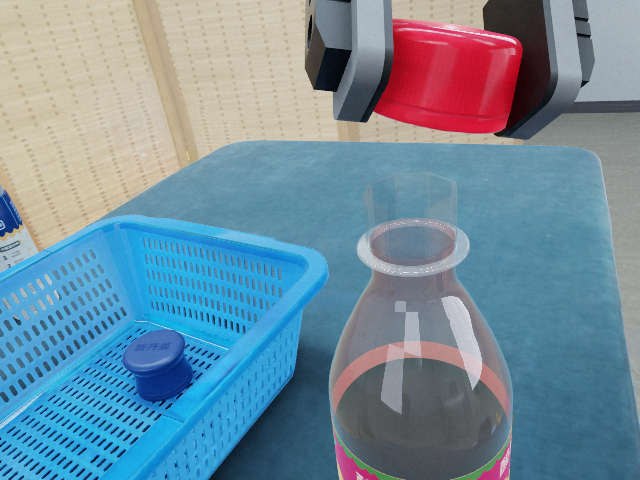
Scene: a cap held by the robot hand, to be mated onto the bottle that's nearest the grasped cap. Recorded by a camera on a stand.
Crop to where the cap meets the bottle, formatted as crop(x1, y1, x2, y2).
crop(220, 0, 610, 390)
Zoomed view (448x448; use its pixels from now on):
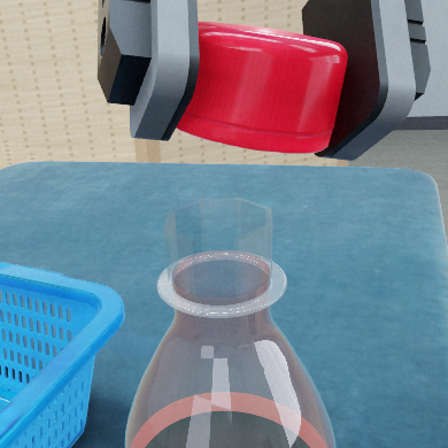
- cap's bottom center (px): [243, 130]
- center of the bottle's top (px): [218, 218]
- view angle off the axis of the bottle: 66.3 degrees
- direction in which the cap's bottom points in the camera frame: [-0.13, 0.88, 0.46]
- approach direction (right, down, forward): [0.12, 0.87, 0.48]
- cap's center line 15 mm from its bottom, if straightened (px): [242, 48]
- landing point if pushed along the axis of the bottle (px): [244, 239]
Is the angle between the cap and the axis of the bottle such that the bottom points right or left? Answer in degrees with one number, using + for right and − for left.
-14.2
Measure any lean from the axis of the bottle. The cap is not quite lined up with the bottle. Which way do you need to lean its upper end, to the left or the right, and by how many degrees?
To the left, 14.2°
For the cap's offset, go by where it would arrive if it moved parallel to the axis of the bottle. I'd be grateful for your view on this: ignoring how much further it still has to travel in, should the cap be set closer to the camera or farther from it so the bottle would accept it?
farther
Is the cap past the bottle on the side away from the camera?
No
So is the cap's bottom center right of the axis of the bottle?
yes
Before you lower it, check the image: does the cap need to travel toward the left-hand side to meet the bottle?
Yes
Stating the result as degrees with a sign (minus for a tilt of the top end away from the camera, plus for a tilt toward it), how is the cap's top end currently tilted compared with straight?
-3.8°
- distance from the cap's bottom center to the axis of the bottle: 13.2 mm
